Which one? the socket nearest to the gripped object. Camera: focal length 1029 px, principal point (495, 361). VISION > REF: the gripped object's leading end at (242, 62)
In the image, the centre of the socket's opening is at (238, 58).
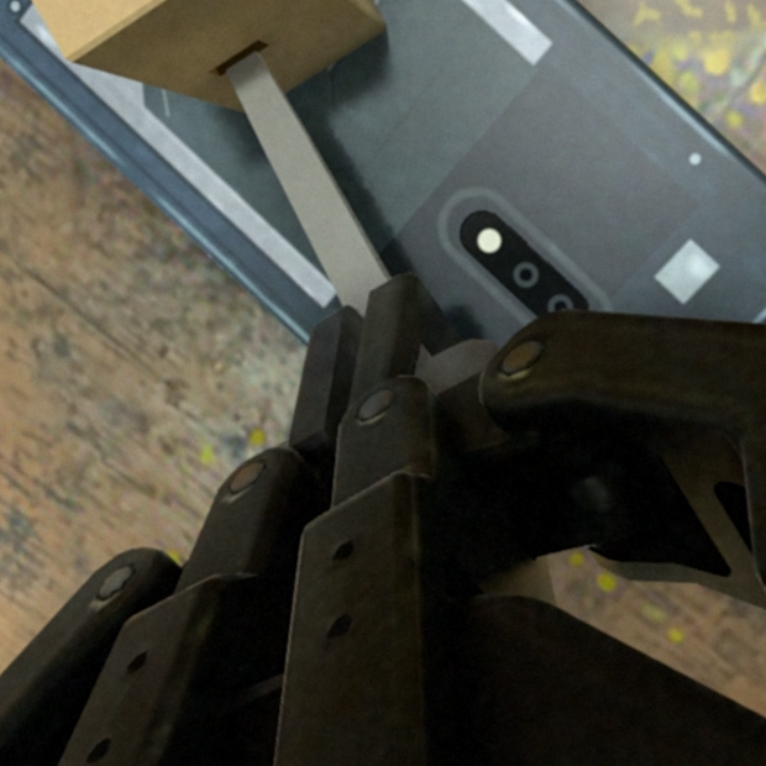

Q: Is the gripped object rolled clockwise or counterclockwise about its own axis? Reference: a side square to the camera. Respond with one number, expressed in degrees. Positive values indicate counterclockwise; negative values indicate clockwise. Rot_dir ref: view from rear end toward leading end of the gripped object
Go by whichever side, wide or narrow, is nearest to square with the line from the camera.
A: 14
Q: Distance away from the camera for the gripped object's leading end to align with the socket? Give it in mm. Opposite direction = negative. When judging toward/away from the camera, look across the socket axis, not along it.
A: -0.5
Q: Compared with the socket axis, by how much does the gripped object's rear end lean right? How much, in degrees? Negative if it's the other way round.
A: -1
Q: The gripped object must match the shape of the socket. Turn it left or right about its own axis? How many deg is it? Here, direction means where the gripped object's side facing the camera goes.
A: left, 1°
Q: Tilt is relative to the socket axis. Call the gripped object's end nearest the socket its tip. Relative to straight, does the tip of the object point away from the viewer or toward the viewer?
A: away
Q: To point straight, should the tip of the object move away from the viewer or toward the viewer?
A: toward
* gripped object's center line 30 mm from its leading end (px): (334, 230)
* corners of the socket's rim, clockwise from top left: (207, 72), (258, 39), (269, 45), (220, 76)
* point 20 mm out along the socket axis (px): (302, 172)
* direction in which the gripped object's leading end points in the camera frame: [-0.48, -0.88, 0.05]
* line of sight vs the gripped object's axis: 67°
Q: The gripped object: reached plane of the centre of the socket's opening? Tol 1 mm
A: yes
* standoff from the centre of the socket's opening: 0.6 mm
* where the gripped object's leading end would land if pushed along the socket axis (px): (240, 58)
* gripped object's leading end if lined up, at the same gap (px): (240, 62)
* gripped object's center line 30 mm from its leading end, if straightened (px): (338, 232)
